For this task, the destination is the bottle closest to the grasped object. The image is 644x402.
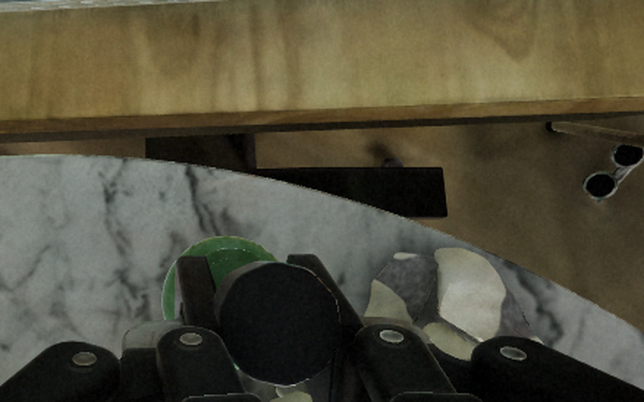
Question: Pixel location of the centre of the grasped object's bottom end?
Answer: (264, 316)

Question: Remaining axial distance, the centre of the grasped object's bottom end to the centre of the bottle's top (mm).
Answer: Unclear from nearly end-on: roughly 25 to 45 mm. A side view would help.

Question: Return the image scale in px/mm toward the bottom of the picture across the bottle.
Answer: 4.1

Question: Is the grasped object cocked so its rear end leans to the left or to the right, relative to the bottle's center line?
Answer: right

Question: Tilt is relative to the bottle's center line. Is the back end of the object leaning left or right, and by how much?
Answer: Right, 7°

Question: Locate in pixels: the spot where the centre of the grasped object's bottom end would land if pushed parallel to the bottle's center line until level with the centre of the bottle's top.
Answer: (256, 315)

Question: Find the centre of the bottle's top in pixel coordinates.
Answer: (233, 299)

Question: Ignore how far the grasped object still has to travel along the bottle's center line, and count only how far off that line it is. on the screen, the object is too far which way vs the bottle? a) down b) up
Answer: a

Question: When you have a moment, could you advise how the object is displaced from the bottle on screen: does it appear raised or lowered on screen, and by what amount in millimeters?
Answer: Lowered, 4 mm

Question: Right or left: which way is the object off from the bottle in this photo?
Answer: It's off to the right.

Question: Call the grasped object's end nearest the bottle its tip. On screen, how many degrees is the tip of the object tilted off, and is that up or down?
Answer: 5°, up

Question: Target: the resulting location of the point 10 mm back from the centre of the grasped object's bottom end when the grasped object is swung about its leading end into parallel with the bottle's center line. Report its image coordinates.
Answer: (268, 317)
